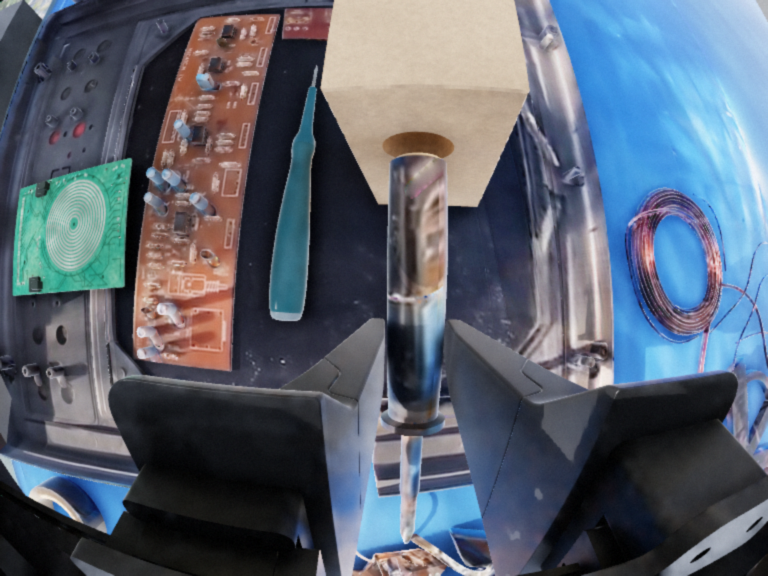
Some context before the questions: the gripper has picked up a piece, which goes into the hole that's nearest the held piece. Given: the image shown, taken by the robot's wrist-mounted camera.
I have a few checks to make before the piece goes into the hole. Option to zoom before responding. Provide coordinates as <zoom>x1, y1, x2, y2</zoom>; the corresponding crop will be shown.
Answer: <zoom>270, 60, 590, 380</zoom>
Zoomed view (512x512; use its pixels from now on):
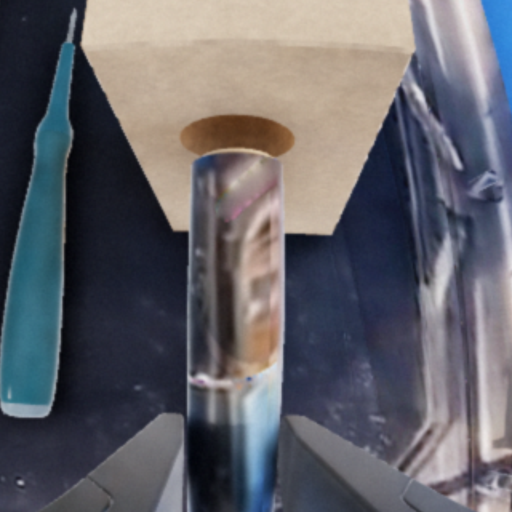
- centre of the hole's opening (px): (237,140)
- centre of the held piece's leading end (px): (236,158)
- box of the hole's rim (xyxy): [179, 114, 295, 162]
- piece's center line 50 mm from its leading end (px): (233,427)
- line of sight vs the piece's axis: 73 deg
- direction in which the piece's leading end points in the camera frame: [0.02, -1.00, -0.04]
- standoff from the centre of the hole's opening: 3.6 mm
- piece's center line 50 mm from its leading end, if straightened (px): (228,430)
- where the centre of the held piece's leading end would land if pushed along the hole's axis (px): (237,141)
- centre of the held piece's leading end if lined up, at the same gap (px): (236,157)
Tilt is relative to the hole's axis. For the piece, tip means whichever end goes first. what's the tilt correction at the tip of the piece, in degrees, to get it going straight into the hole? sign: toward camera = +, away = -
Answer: -6°
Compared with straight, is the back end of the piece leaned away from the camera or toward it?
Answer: Away from the camera
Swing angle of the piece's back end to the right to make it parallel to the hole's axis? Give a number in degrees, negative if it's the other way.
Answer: -1
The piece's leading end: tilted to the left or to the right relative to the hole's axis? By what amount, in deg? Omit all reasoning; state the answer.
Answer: left, 1 deg
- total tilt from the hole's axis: 6 deg
